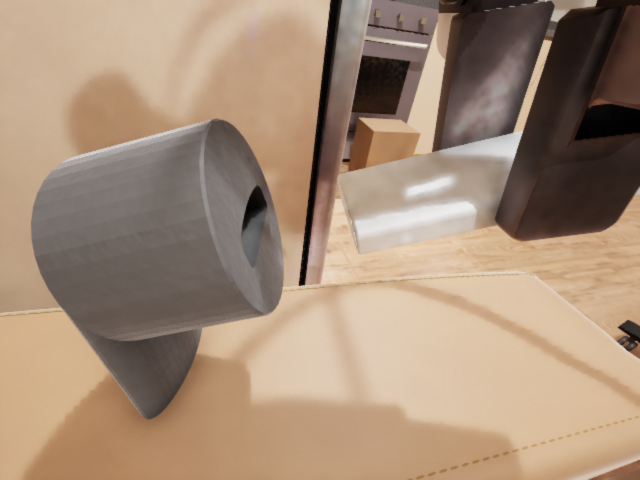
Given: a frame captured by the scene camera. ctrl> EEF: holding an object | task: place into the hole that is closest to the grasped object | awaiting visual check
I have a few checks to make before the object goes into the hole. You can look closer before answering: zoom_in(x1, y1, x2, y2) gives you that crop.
zoom_in(190, 30, 560, 400)
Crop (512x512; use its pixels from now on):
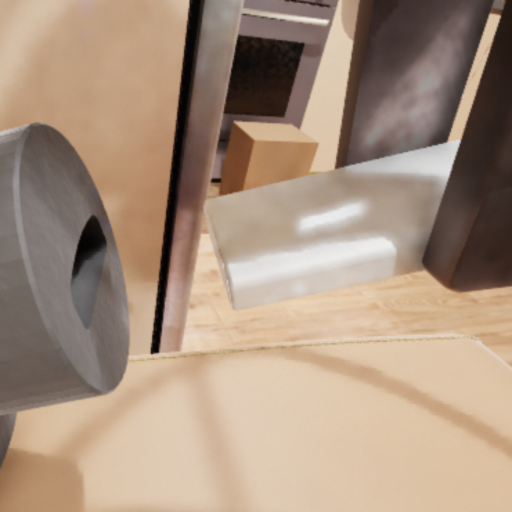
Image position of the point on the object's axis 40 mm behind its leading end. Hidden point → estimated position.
[424, 196]
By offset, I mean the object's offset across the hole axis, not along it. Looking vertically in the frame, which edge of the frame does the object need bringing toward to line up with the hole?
The top edge
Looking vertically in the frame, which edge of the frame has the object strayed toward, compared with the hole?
The bottom edge
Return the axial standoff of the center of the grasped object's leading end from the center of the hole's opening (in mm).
25.2 mm
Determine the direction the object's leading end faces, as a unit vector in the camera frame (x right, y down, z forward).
[-0.97, 0.22, 0.06]
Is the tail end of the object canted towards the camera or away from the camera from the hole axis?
away
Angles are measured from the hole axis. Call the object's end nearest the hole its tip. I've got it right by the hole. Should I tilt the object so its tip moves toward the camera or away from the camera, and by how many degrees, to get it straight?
Tip away from the camera, 2°
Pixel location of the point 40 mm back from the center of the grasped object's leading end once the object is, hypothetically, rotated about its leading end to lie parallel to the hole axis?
[429, 195]
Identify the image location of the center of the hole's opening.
[90, 260]
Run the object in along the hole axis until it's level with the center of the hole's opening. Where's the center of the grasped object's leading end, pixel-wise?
[90, 272]
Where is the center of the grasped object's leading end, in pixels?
[214, 244]
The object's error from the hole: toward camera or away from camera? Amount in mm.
Toward camera, 1.5 mm.
